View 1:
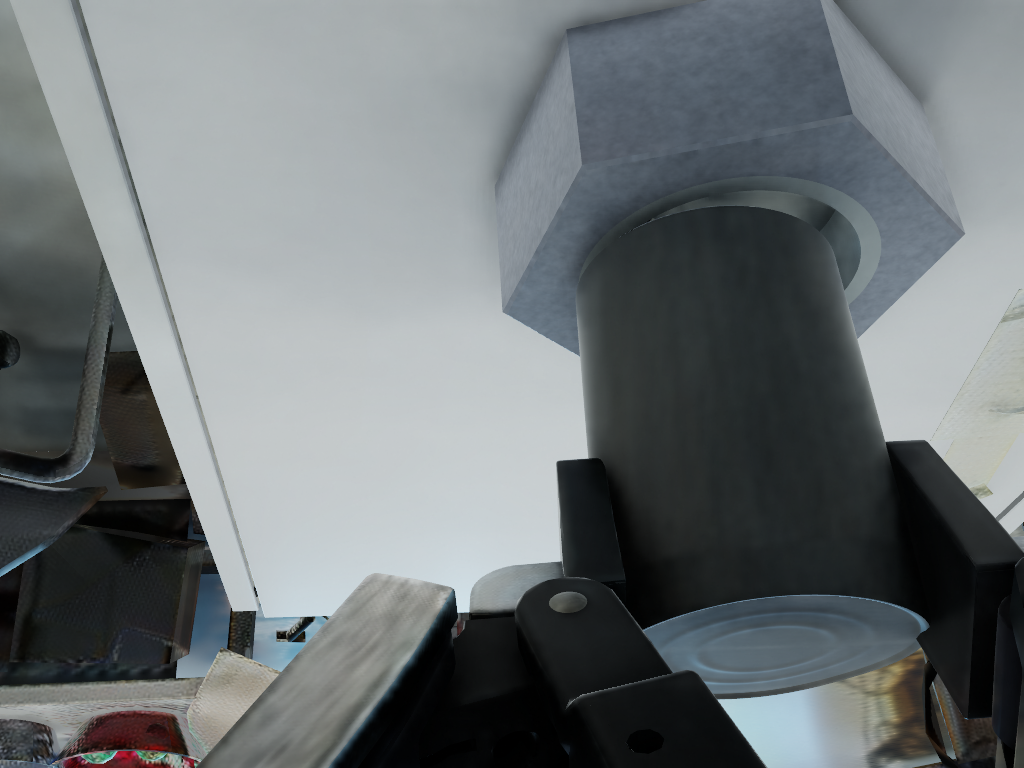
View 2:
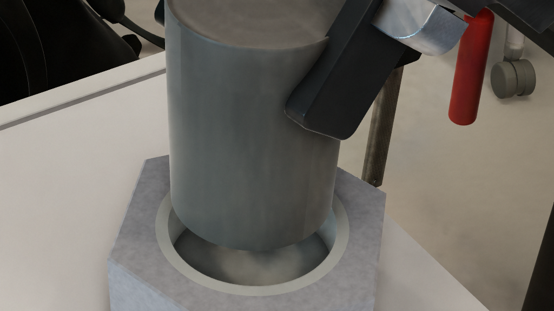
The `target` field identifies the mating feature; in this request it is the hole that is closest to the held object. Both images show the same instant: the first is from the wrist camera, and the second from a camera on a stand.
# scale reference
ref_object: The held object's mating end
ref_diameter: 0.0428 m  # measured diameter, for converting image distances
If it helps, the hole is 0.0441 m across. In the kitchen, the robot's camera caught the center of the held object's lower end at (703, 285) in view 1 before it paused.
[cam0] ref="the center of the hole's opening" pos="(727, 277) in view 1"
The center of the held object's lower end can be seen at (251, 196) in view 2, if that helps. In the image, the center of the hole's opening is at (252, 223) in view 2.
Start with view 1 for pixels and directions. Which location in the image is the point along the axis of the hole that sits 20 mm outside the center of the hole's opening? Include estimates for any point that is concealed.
(746, 378)
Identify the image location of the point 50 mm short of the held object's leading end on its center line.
(752, 570)
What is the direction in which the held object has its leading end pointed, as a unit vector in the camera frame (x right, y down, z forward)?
[-0.05, -0.85, 0.52]
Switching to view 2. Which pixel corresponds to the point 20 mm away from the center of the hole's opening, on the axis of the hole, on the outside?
(255, 166)
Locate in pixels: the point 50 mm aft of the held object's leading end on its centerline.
(259, 38)
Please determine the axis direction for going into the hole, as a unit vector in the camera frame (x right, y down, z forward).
[-0.05, 0.76, 0.65]
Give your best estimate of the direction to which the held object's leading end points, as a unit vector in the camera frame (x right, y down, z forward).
[-0.05, 0.76, 0.65]
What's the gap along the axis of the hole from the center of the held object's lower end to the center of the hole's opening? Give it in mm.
4 mm
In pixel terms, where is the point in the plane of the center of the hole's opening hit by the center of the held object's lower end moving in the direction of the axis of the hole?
(251, 207)
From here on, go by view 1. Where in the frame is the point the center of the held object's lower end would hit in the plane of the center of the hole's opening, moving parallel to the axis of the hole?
(700, 266)
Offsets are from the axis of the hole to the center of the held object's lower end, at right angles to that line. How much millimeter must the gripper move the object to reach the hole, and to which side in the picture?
4 mm to the right
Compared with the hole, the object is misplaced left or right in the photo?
Left
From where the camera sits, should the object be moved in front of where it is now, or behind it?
behind
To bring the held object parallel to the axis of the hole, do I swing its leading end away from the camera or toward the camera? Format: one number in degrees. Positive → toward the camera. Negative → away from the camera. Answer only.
0
